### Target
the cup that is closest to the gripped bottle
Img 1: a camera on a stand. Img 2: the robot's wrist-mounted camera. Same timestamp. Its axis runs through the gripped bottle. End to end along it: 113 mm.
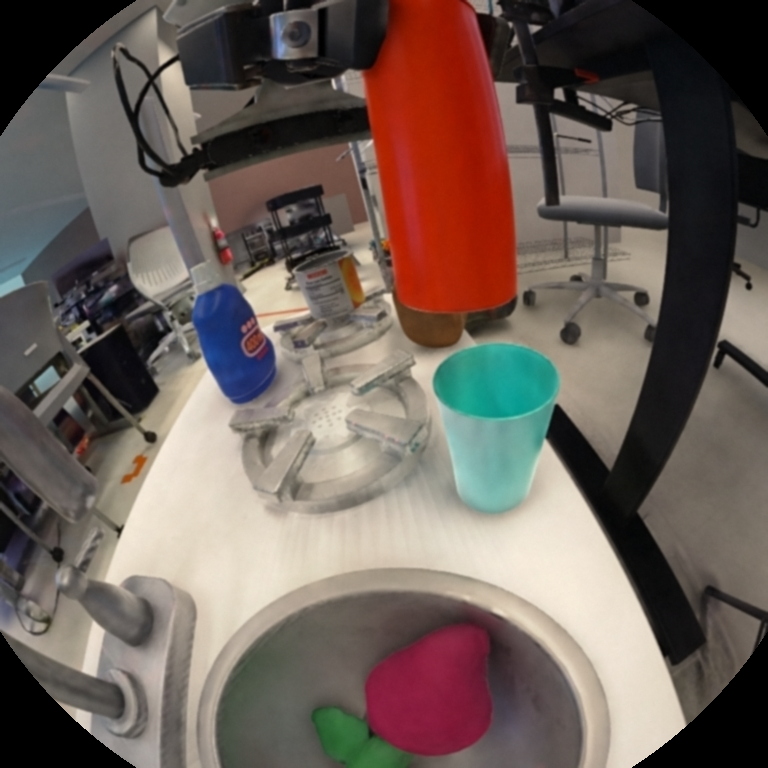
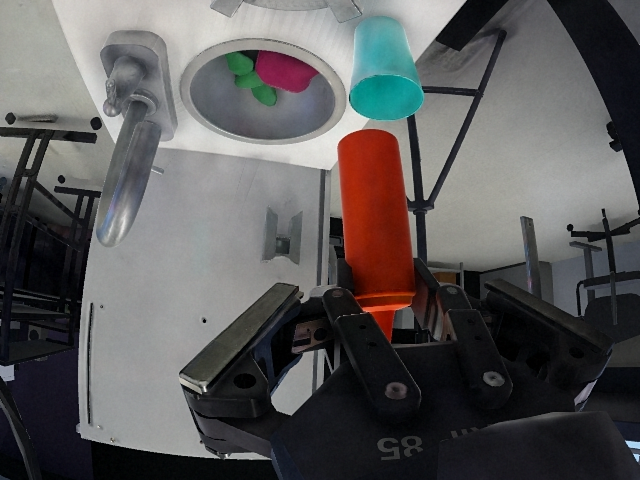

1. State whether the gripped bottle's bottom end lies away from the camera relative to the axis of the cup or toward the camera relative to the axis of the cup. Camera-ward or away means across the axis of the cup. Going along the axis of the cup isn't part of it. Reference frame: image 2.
toward

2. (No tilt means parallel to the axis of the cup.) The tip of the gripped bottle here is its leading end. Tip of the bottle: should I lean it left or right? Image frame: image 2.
Right.

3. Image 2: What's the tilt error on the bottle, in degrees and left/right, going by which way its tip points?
4° left
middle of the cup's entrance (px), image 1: (496, 375)
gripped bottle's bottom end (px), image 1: (457, 293)
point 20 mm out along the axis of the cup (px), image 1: (494, 326)
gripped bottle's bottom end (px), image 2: (367, 145)
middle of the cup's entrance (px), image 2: (386, 99)
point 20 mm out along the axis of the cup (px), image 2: (388, 124)
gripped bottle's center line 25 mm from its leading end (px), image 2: (371, 183)
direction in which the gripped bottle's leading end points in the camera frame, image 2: [-0.03, -0.96, 0.27]
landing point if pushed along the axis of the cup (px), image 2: (366, 97)
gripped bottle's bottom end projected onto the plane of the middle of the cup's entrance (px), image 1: (467, 389)
